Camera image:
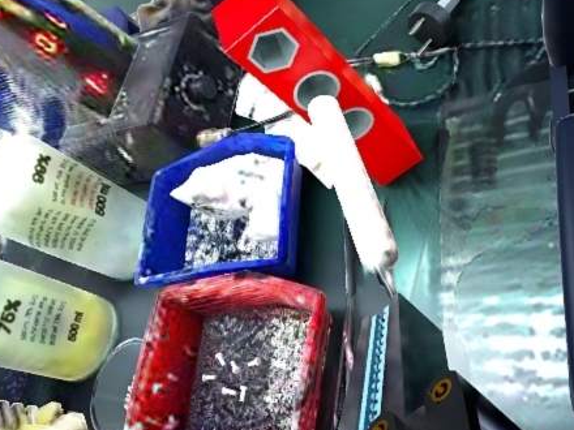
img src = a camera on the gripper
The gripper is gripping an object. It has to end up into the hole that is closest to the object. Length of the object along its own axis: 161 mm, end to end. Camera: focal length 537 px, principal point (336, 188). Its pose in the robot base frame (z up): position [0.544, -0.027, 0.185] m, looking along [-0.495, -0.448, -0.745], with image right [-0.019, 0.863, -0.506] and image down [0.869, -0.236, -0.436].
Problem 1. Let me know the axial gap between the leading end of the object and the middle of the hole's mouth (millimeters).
7.8 mm

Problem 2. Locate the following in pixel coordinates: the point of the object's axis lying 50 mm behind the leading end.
(347, 169)

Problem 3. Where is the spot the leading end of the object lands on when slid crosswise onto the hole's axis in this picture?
(320, 100)

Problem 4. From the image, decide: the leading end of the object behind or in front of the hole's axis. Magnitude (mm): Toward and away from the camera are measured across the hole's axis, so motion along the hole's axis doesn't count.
behind, 2.7 mm

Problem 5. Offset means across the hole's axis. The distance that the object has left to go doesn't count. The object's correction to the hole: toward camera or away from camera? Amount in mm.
Toward camera, 2.7 mm.

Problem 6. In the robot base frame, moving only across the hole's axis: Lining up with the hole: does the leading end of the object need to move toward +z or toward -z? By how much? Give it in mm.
+z, 2.5 mm

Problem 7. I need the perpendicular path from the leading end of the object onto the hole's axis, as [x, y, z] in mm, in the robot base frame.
[-0.5, 1.2, 2.5]

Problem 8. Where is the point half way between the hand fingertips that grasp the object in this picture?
(402, 331)

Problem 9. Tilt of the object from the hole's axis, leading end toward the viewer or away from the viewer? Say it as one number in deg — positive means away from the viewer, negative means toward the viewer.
1.1

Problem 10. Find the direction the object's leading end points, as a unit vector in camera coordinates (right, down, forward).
[-0.27, -0.72, 0.64]

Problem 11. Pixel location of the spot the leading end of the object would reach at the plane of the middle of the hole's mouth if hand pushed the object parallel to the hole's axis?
(317, 95)

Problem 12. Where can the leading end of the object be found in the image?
(321, 104)

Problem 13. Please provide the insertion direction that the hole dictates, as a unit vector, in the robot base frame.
[-0.93, -0.37, 0.00]

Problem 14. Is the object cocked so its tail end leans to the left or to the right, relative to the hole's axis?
left
